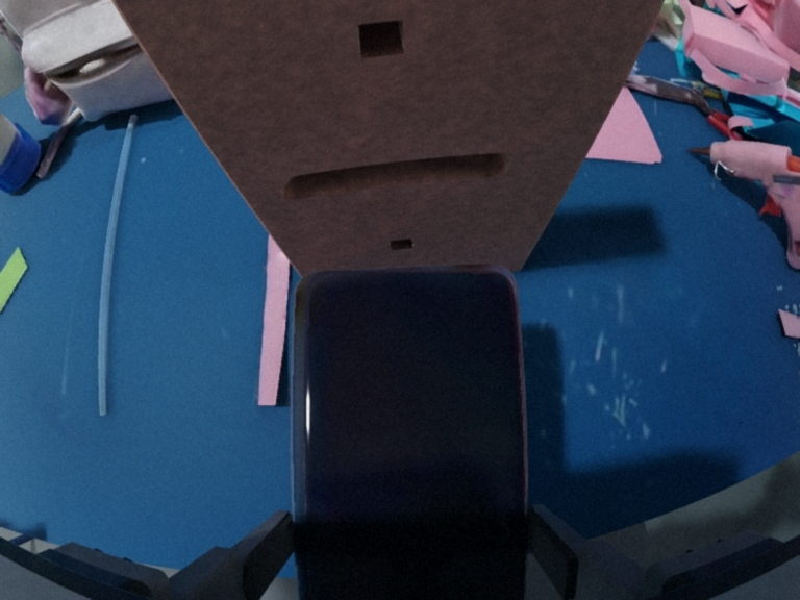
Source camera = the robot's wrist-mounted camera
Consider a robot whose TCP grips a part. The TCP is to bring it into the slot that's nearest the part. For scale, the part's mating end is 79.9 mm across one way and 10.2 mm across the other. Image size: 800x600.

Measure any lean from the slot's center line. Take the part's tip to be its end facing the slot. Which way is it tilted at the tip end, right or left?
right
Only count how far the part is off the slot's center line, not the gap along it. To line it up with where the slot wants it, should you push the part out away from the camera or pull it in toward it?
Pull in
